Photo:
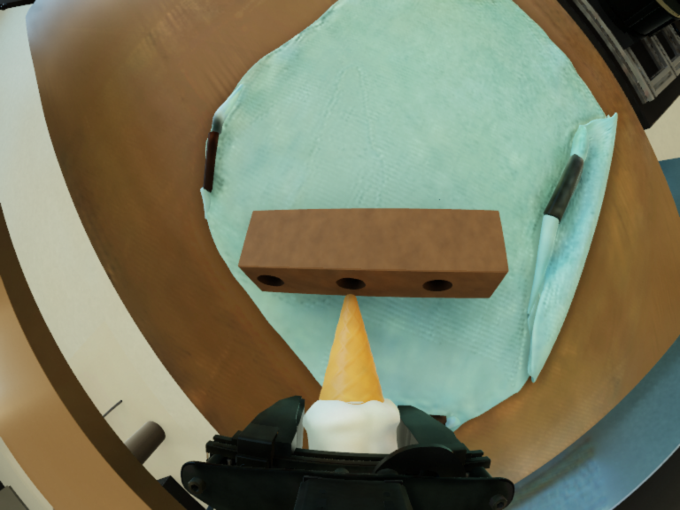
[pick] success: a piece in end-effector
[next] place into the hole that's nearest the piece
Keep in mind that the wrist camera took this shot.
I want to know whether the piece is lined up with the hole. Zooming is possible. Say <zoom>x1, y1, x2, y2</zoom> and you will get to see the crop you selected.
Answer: <zoom>280, 250, 430, 400</zoom>
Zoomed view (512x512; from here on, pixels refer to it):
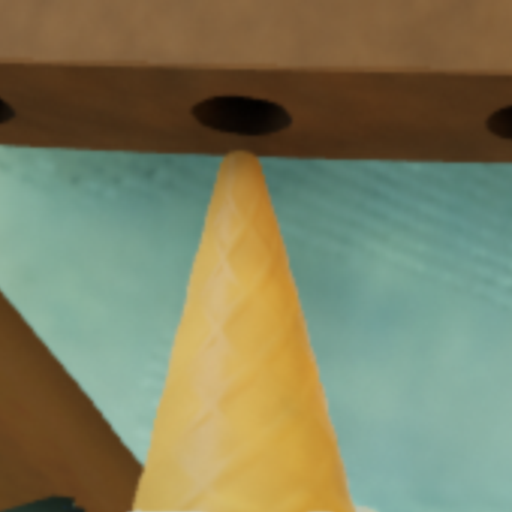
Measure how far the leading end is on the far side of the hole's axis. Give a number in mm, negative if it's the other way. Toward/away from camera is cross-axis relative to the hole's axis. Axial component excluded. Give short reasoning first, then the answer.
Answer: Leading end at (240, 152), hole at (241, 116)
Gap along the axis ≈ 2.6 mm
Pushed straight in, it lands at (241, 136)
Its miss has a component of 19.8 px farther from the camera
Scale that way ≈ 2.6 px/mm
Offset = 19.8 / 2.6 = 7.6 mm
Final answer: 7.6
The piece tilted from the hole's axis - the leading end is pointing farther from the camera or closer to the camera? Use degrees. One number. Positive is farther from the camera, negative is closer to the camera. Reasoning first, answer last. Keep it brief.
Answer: If it were straight, the piece would be seen about 69° from end-on
It's seen about 67° from end-on
Its tail end leans 69 - 67 = 2° closer to the camera, so its leading end points farther from the camera
Final answer: 2
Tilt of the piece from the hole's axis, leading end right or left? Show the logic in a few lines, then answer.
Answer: Leading end at (240, 152)
50 mm back along its center line: (243, 499)
If it were straight, that would be at (205, 499)
The difference has a component of 37.5 px right
At about 7.6 px/mm, that's 37.5 / 7.6 = 4.9 mm
Its tail end leans asin(4.9 / 50) = 6° that way, so its leading end points left
Final answer: Left
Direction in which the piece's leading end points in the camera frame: [0.00, -0.86, 0.51]
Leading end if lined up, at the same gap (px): (240, 133)
